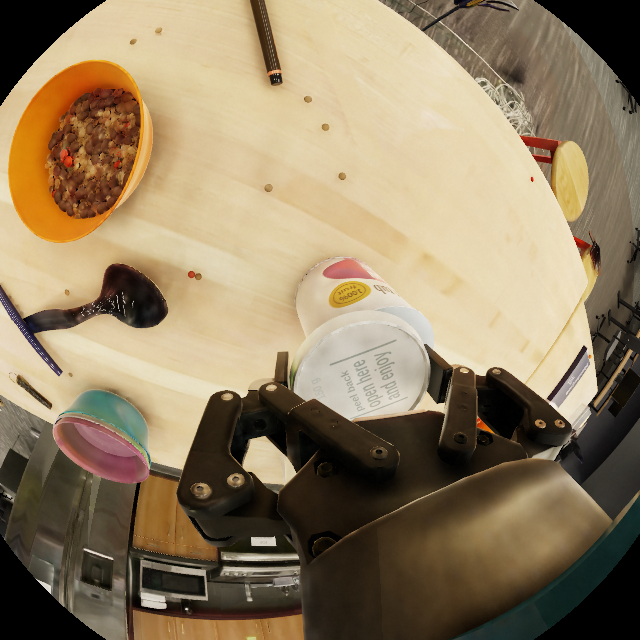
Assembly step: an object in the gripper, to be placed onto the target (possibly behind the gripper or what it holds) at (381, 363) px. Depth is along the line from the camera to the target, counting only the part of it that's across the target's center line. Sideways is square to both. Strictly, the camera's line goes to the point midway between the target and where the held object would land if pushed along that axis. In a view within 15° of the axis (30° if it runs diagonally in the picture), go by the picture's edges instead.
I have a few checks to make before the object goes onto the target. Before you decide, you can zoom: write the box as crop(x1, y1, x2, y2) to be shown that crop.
crop(170, 220, 510, 560)
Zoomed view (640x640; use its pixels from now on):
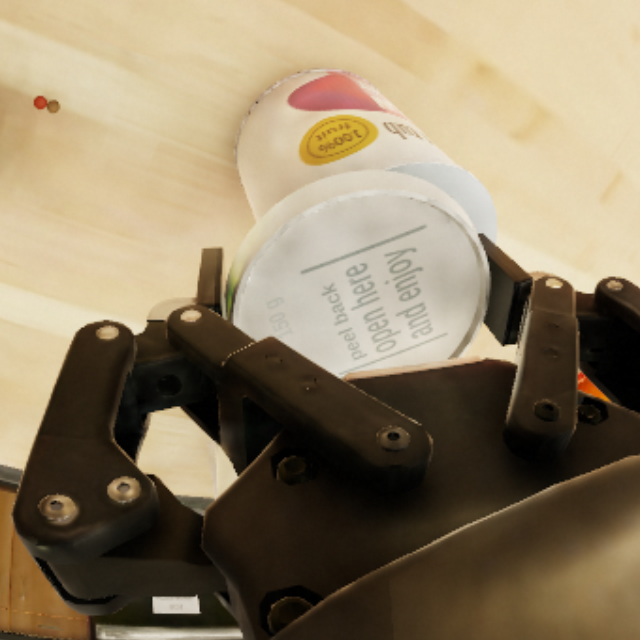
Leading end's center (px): (360, 299)
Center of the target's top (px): (398, 270)
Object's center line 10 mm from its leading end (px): (368, 317)
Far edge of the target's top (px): (428, 330)
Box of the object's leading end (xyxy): [224, 169, 481, 399]
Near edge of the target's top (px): (353, 184)
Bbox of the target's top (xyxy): [281, 164, 496, 351]
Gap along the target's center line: 9.6 mm
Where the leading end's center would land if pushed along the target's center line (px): (349, 278)
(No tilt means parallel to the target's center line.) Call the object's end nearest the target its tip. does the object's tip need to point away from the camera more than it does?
no
